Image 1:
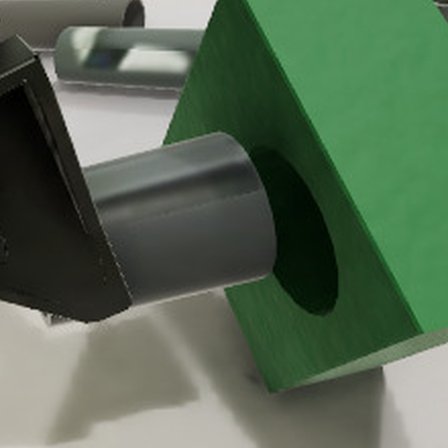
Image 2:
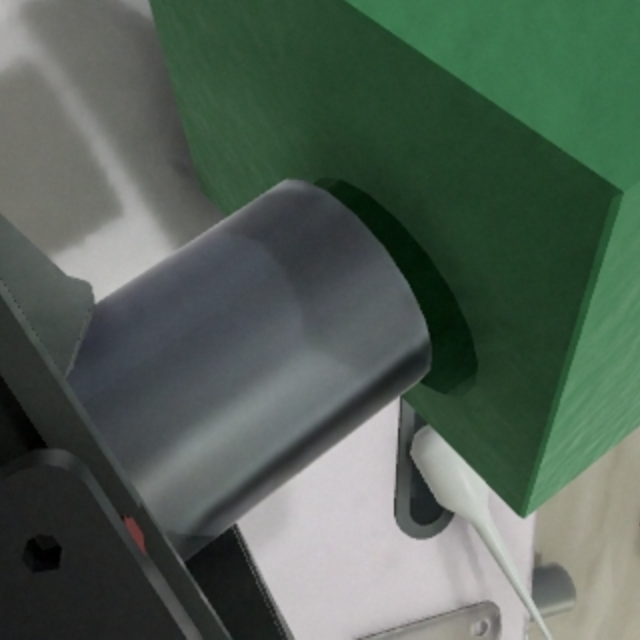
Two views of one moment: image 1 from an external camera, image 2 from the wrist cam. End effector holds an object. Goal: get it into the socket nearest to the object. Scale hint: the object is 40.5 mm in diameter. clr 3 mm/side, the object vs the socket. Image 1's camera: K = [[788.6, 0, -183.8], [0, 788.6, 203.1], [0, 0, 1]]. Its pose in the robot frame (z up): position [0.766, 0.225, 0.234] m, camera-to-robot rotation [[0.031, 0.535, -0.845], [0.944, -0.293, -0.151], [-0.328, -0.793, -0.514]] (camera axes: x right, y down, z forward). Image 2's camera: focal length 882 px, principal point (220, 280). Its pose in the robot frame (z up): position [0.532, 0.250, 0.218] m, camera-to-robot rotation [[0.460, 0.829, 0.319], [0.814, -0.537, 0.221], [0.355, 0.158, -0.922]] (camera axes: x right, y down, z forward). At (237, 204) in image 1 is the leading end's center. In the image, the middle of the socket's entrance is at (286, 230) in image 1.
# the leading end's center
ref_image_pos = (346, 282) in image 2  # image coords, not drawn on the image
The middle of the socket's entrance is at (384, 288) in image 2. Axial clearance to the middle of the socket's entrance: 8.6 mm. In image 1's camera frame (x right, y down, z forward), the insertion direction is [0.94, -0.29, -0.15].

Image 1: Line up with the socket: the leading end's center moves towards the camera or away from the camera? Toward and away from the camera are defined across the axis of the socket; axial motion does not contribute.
towards
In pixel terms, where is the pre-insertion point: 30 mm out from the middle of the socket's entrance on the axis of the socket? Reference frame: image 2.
(251, 381)
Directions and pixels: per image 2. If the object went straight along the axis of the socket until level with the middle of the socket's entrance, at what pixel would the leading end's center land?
(384, 256)
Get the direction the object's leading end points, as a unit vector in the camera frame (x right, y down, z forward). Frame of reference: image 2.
[0.80, -0.54, 0.26]
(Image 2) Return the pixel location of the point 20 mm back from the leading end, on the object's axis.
(253, 348)
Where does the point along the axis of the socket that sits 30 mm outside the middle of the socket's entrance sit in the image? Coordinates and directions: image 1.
(171, 262)
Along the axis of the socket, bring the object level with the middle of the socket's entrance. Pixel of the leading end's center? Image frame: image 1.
(269, 195)
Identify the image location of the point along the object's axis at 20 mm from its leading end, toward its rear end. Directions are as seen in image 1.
(162, 223)
